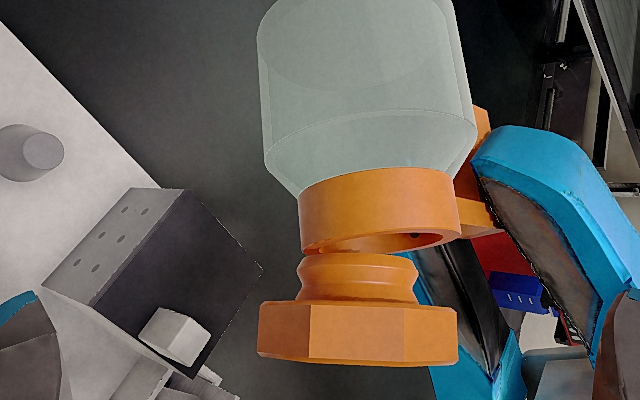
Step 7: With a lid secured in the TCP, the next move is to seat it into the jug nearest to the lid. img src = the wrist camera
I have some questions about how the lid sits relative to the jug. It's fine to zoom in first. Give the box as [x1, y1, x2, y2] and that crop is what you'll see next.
[200, 120, 480, 400]
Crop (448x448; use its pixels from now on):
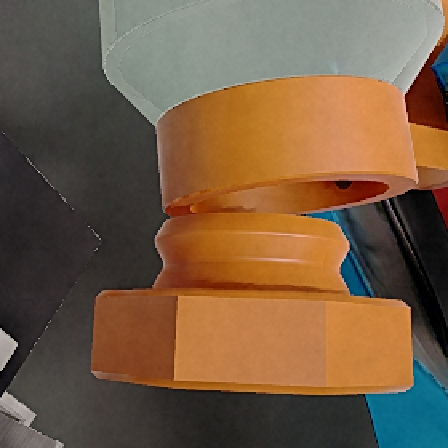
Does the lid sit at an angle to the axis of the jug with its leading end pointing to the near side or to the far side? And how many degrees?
2° to the far side
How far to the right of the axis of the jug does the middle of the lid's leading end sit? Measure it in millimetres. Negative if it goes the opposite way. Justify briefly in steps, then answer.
Leading end at (251,226), jug at (288,200)
Gap along the axis ≈ 3.6 mm
Pushed straight in, it lands at (248,203)
Its miss has a component of 40.0 px left
Scale that way ≈ 6.34 px/mm
Offset = 40.0 / 6.34 = 6.3 mm
Answer: -6.3
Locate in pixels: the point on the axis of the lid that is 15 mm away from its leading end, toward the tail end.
(249,325)
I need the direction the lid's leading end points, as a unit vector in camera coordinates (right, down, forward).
[0.04, -0.96, 0.27]
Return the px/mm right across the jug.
6.3
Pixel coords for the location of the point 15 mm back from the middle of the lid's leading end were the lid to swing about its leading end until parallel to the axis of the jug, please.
(262,324)
